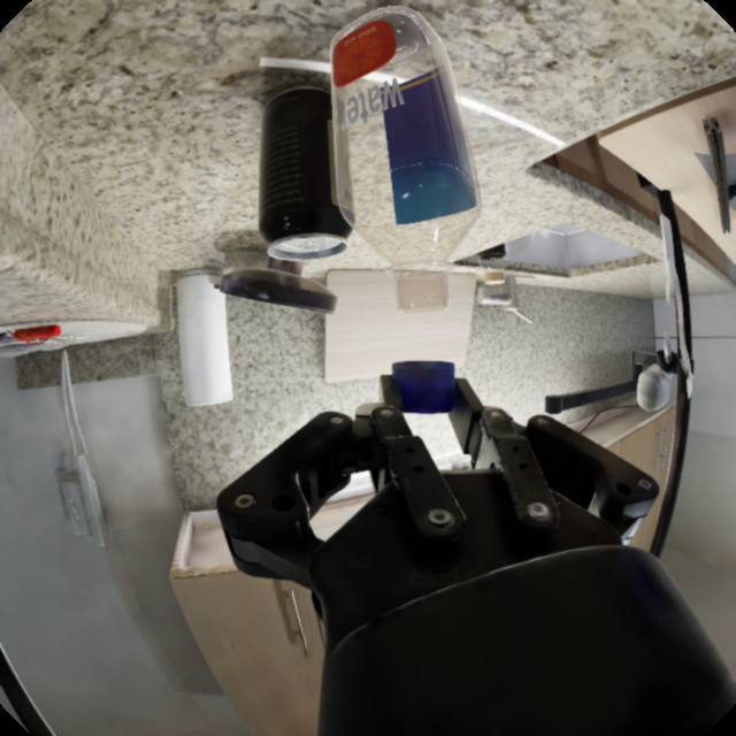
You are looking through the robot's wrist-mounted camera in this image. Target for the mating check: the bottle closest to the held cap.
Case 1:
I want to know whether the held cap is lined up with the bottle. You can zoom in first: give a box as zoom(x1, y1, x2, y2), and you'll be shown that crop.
zoom(370, 290, 540, 460)
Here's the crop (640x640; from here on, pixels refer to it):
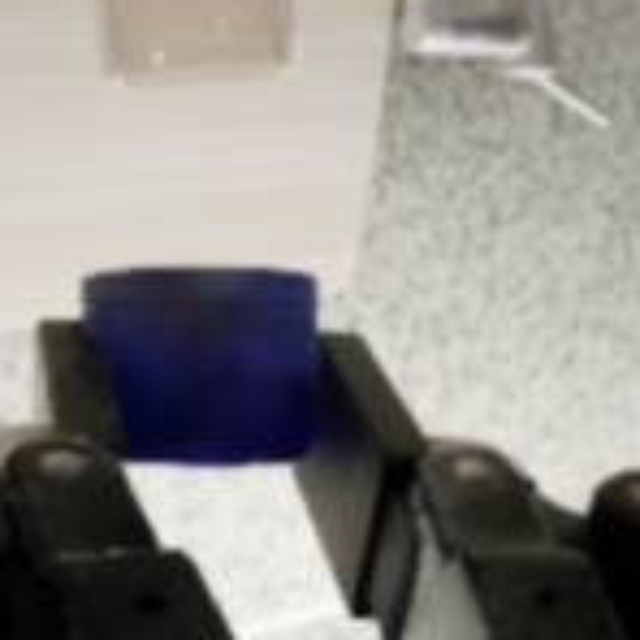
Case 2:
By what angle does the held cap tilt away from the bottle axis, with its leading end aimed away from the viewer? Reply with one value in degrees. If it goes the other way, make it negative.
10
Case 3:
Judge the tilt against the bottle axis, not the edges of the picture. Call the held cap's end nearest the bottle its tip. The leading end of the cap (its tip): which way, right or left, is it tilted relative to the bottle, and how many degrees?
Right, 4°
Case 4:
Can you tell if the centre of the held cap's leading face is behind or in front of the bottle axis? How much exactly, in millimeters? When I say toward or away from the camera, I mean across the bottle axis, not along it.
Hard to tell from this view: probably between 0.0 mm and 25.0 mm behind. A closer look or another angle would help.
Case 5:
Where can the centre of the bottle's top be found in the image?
(201, 77)
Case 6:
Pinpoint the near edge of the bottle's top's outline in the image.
(200, 67)
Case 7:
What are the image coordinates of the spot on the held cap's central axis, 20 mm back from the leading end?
(198, 436)
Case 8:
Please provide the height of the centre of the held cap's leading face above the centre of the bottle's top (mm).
25.1 mm
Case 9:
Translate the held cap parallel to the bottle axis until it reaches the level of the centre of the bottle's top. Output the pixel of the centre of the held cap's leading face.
(185, 84)
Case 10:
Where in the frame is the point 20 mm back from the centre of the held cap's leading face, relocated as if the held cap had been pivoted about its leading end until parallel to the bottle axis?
(208, 433)
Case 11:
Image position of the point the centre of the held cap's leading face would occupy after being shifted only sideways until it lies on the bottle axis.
(216, 283)
